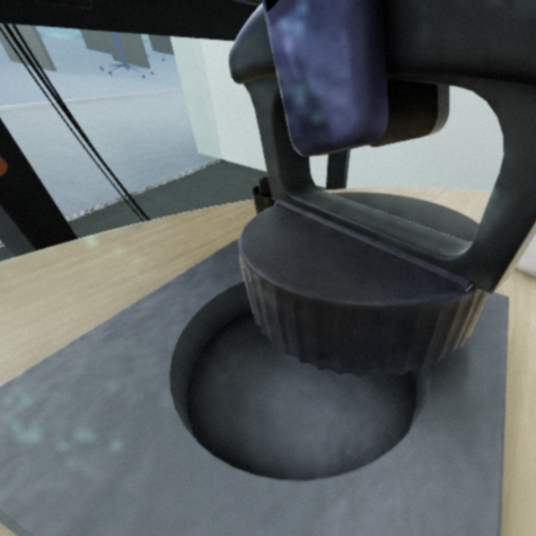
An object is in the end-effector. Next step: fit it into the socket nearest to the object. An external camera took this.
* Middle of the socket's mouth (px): (310, 343)
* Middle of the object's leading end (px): (363, 292)
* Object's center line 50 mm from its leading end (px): (376, 88)
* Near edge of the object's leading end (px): (360, 379)
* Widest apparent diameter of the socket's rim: 261 px
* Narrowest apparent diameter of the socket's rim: 208 px
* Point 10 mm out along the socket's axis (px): (310, 320)
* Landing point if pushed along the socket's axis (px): (359, 309)
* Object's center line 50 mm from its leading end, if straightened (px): (404, 93)
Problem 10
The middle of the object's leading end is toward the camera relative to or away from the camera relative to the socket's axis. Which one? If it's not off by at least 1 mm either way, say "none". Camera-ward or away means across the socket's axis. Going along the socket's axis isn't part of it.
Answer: Away
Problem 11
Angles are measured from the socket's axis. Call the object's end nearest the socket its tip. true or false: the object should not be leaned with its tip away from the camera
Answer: false
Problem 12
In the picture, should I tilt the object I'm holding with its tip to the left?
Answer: Yes
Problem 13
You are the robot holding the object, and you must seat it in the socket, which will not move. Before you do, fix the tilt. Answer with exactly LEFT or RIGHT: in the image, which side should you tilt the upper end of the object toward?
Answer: RIGHT
